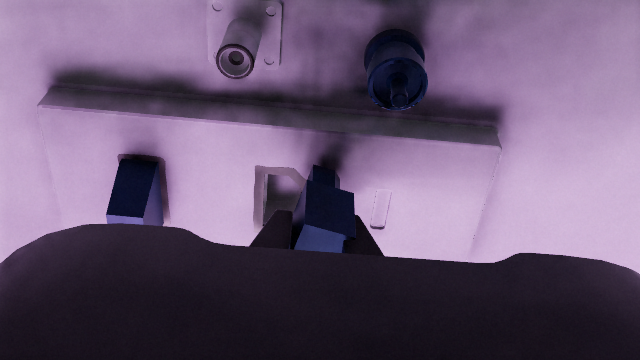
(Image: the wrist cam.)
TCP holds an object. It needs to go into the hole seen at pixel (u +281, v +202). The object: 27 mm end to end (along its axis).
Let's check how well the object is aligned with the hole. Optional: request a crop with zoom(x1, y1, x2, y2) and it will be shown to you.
zoom(230, 120, 450, 340)
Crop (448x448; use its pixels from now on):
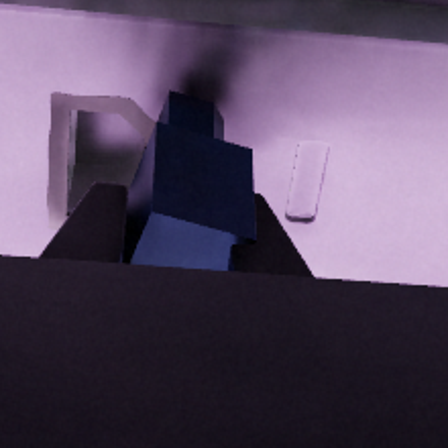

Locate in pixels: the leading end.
[178, 147]

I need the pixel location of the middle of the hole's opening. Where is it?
[104, 168]

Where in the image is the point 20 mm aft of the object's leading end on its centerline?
[174, 252]

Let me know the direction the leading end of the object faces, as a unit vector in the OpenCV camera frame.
[0.02, -0.59, 0.81]

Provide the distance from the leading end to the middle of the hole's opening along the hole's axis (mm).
2.0 mm

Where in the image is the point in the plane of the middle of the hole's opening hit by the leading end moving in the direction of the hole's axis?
[179, 138]

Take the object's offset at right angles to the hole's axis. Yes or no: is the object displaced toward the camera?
Yes

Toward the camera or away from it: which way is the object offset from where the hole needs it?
Toward
